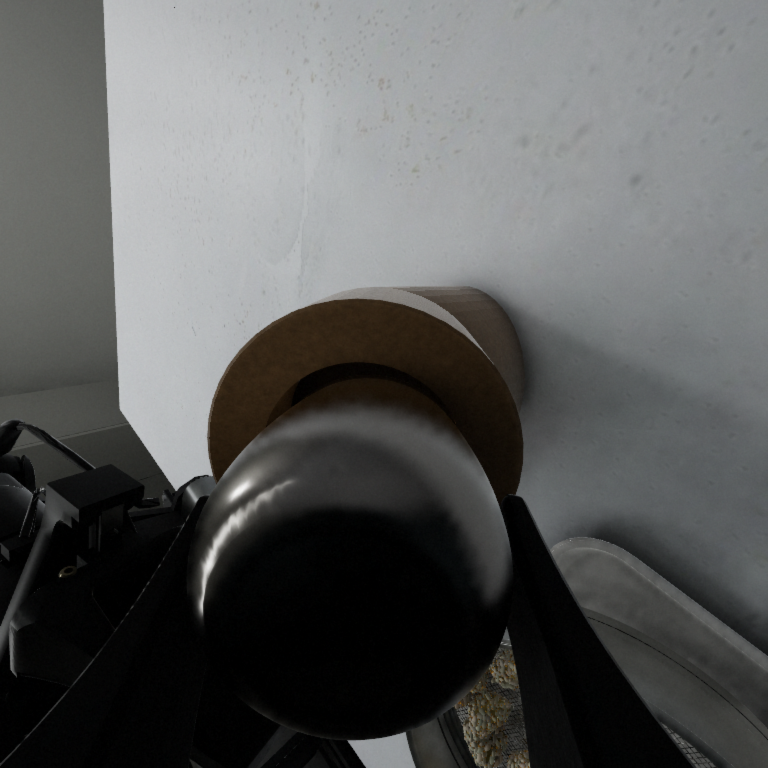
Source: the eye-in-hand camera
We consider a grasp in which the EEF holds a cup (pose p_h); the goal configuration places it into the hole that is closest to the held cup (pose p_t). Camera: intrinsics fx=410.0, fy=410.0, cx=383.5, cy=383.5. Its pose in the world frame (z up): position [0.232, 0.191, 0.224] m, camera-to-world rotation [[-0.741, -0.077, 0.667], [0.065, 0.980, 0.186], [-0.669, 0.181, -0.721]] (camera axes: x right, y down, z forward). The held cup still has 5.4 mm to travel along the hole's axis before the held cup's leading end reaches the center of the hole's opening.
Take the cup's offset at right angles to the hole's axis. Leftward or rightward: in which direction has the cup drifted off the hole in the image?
Rightward
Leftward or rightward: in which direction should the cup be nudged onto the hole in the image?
Leftward
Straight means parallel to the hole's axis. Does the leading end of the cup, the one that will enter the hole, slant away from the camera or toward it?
away
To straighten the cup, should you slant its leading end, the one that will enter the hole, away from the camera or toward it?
toward
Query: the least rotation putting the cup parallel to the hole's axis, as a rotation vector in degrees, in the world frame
[-3, 2, -3]
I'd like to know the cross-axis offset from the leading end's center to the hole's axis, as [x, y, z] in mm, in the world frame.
[2.8, -1.0, 2.3]
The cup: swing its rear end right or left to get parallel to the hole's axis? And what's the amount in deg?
0°
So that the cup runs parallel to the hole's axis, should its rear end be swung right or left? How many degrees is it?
0°
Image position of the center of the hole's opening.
(361, 460)
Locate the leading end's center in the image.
(369, 469)
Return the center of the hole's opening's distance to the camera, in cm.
15.6 cm
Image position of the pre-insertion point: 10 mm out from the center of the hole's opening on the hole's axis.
(358, 473)
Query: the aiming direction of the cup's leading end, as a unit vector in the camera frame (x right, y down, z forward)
[0.04, -0.21, 0.98]
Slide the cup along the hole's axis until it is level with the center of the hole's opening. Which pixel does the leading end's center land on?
(371, 462)
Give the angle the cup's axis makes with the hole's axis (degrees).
5°
